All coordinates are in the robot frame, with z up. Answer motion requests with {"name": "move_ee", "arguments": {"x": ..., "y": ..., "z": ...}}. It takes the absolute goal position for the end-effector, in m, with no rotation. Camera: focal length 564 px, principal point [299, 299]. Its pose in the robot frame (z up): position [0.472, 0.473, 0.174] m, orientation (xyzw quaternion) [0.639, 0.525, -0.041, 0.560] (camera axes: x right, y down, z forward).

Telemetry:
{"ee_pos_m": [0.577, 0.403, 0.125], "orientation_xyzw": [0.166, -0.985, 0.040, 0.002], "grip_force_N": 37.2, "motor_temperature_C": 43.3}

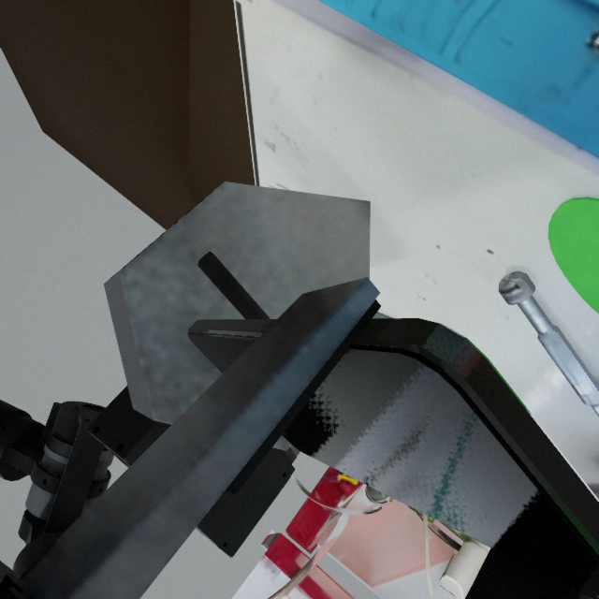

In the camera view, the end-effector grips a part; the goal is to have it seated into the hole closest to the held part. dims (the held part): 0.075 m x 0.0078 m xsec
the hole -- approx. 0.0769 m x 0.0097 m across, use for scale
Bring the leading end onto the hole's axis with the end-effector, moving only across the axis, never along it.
{"name": "move_ee", "arguments": {"x": 0.564, "y": 0.398, "z": 0.094}}
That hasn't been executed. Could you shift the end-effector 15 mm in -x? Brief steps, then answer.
Now at [0.577, 0.403, 0.125]
Move by [-0.015, 0.000, 0.000]
x: 0.577 - 0.015 = 0.562
y: 0.403 + 0.000 = 0.403
z: 0.125 + 0.000 = 0.125
Final answer: {"name": "move_ee", "arguments": {"x": 0.562, "y": 0.403, "z": 0.125}}
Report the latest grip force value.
37.2 N
